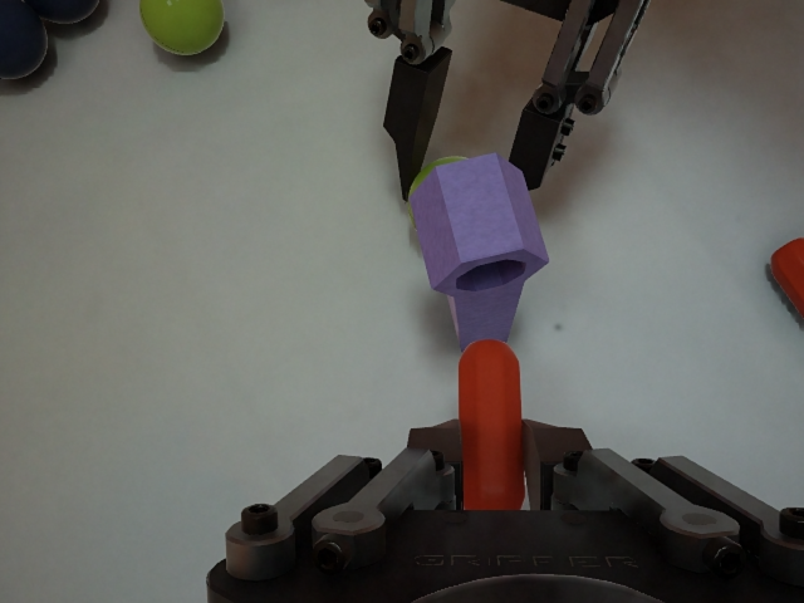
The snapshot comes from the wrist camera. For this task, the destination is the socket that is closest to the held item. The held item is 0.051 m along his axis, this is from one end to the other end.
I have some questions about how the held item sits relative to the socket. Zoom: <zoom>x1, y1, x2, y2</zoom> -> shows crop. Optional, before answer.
<zoom>340, 250, 690, 600</zoom>
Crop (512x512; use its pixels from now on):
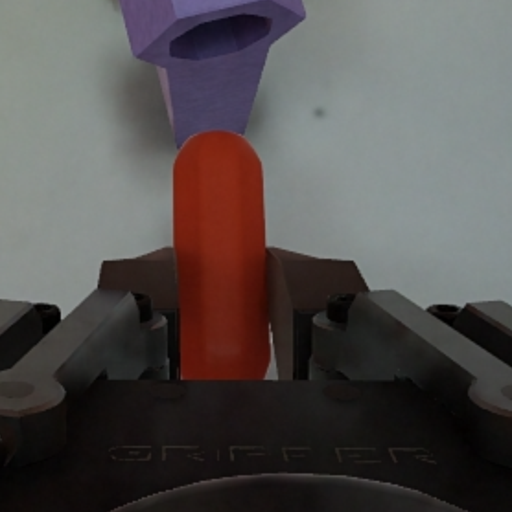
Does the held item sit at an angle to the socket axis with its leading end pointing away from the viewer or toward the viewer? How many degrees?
8° away
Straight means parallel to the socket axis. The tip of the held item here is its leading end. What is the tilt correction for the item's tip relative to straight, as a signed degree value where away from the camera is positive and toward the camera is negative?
-8°
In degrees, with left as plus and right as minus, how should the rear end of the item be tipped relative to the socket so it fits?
-12°
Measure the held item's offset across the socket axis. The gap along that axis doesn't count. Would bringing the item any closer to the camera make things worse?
No
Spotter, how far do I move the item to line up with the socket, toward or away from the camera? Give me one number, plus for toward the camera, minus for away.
+12.8 mm
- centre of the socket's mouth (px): (220, 37)
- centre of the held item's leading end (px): (216, 141)
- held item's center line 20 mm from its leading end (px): (218, 236)
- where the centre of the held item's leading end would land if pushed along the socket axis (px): (196, 66)
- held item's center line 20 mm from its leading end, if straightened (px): (241, 236)
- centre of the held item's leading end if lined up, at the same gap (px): (242, 116)
